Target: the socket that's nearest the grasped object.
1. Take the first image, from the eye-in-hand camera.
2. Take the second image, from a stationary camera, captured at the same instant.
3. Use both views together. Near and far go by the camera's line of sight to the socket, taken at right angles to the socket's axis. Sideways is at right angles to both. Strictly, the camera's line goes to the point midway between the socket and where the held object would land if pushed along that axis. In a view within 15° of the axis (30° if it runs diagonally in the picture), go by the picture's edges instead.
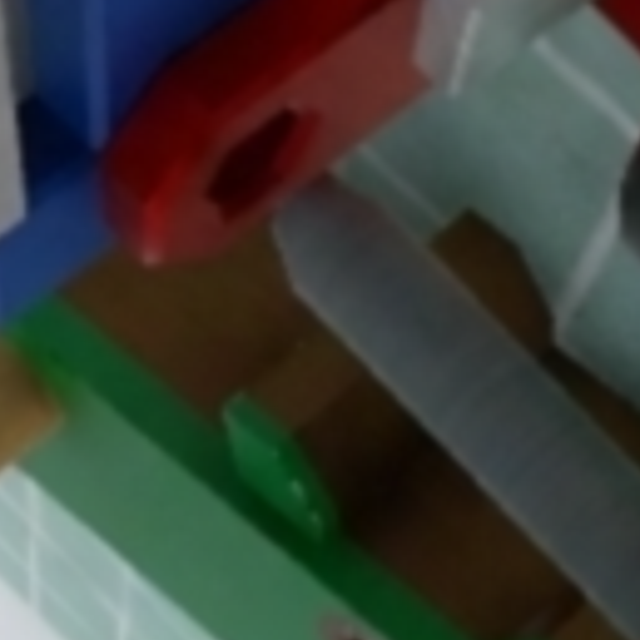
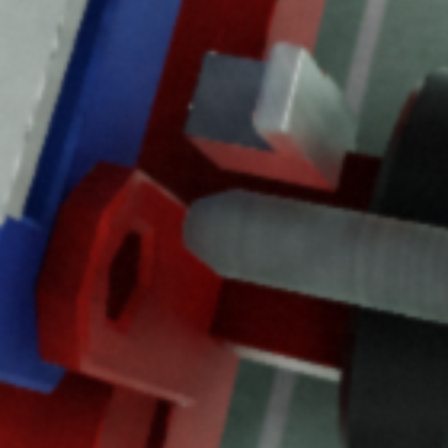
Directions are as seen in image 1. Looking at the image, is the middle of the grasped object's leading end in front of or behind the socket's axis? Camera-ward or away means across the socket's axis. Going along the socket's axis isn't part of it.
In front
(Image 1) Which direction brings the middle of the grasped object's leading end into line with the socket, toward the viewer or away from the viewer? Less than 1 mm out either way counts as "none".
Away
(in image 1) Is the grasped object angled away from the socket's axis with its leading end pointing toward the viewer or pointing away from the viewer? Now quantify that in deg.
Away, 1°
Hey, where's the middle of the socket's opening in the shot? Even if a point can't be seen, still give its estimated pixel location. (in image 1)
[258, 164]
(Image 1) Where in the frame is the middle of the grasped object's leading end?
[295, 200]
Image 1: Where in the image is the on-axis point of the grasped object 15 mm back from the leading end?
[454, 366]
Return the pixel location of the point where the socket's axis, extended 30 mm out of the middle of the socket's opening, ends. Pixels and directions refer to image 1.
[570, 475]
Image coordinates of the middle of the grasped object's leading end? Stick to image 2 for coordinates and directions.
[190, 224]
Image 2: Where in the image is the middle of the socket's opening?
[130, 275]
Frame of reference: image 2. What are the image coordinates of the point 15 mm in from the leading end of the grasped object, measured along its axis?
[338, 253]
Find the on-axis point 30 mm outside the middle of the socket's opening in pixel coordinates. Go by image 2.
[430, 346]
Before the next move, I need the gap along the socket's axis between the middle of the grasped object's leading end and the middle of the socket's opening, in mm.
5.5 mm
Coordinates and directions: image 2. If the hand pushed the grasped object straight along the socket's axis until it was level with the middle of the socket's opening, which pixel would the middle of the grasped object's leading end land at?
[138, 212]
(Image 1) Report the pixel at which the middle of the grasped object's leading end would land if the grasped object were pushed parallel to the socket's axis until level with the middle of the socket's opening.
[235, 141]
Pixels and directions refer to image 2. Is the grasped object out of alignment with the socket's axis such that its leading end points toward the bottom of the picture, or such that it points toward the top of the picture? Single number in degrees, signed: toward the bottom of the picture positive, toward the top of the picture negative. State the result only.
1
